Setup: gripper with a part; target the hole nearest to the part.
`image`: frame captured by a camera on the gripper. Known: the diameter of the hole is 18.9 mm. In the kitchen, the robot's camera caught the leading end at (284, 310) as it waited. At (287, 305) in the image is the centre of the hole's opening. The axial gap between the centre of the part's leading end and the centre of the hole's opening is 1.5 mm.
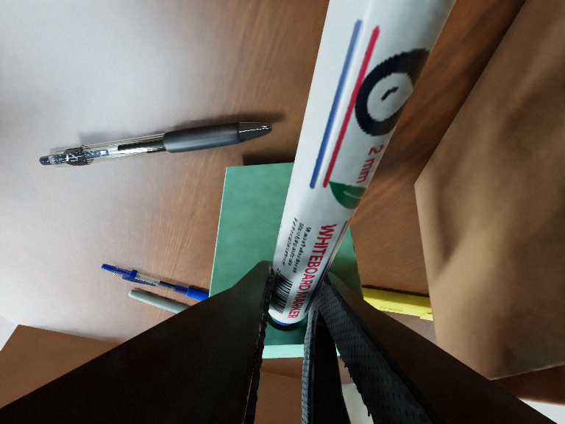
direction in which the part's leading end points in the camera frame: [-0.14, 0.65, 0.74]
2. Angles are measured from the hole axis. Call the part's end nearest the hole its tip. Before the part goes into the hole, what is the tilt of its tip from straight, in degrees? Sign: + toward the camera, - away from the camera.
+2°
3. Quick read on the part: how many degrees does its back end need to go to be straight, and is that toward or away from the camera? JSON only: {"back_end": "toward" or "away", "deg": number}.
{"back_end": "toward", "deg": 2}
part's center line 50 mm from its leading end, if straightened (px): (268, 240)
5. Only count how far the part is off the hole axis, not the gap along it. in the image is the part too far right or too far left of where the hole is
too far left
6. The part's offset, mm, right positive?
-1 mm
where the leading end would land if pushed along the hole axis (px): (284, 311)
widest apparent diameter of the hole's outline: 49 px
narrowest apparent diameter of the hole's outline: 48 px
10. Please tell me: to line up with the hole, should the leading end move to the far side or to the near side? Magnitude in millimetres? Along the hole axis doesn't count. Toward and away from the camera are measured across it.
far side, 2 mm
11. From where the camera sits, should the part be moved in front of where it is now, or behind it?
behind
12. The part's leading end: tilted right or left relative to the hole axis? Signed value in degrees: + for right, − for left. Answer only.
-13
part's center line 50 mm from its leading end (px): (312, 228)
